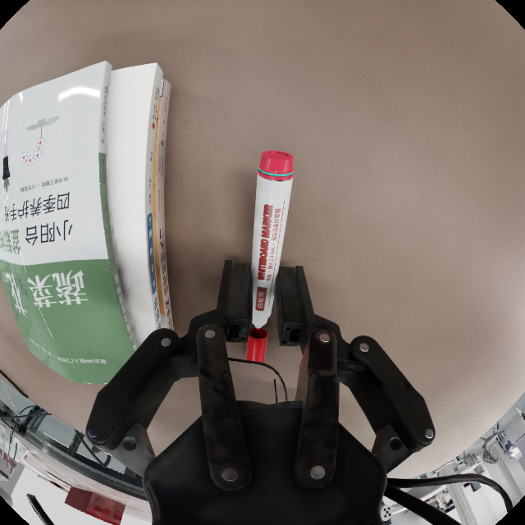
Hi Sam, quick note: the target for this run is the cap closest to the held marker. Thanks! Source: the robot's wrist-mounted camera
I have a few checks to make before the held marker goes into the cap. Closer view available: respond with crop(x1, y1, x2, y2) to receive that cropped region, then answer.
crop(200, 290, 300, 390)
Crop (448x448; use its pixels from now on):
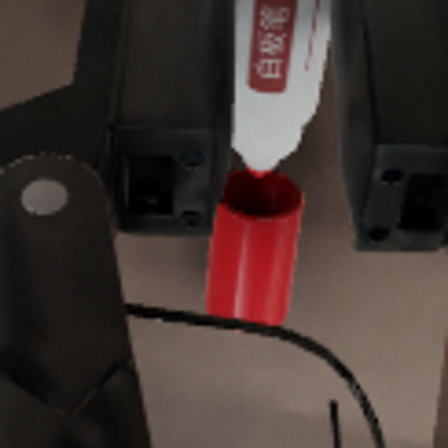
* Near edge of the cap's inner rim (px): x=256, y=216
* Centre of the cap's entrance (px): x=258, y=193
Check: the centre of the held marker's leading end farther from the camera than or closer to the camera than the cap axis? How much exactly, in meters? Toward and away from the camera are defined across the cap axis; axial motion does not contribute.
Closer, 0.0006 m
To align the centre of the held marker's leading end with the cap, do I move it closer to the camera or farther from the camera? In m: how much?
Farther, 0.0006 m
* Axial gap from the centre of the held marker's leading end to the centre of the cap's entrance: 0.0050 m
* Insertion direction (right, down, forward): [-0.09, 0.93, 0.35]
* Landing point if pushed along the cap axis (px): x=256, y=195
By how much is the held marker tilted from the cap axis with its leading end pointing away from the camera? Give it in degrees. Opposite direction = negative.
21
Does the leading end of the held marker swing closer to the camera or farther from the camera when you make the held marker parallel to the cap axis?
Closer
